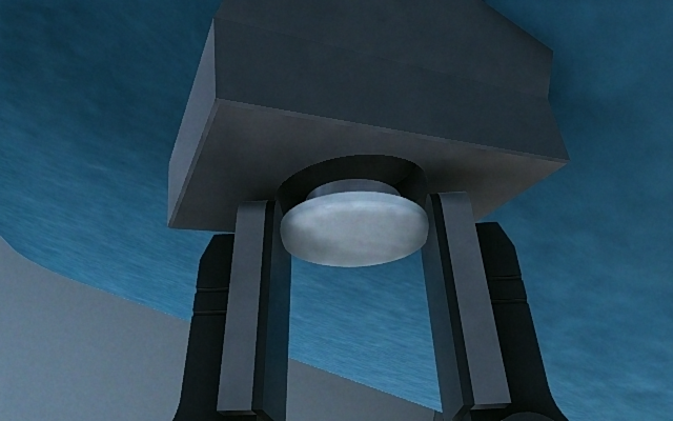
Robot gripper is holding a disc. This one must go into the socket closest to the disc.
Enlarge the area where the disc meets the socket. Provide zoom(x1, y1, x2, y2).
zoom(260, 30, 570, 340)
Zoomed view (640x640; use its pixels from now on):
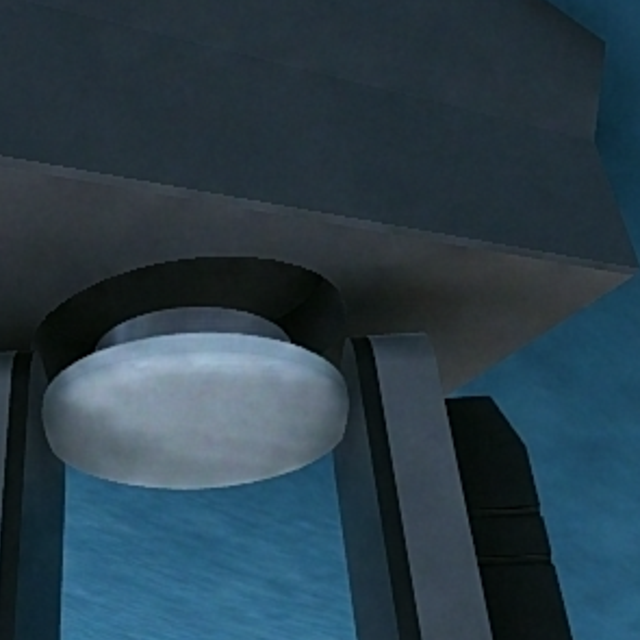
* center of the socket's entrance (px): (189, 340)
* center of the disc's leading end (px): (192, 356)
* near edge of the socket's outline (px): (177, 260)
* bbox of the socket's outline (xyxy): [31, 256, 345, 405]
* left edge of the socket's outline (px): (33, 364)
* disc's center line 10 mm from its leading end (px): (196, 452)
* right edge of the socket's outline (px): (346, 317)
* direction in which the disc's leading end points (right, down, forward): [-0.03, -0.90, 0.44]
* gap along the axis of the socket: 1.7 mm
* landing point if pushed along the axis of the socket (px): (190, 341)
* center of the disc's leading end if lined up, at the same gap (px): (191, 356)
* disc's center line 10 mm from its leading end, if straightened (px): (206, 452)
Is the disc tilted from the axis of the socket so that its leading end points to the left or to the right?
right
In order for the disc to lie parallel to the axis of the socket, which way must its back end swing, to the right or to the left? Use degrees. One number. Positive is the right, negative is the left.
5
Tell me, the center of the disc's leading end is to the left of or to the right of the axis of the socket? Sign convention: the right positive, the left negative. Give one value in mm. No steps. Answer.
0.1
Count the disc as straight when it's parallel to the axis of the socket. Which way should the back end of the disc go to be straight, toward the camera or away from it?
Away from the camera, by 2°.
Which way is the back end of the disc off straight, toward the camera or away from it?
Toward the camera, by 2°.
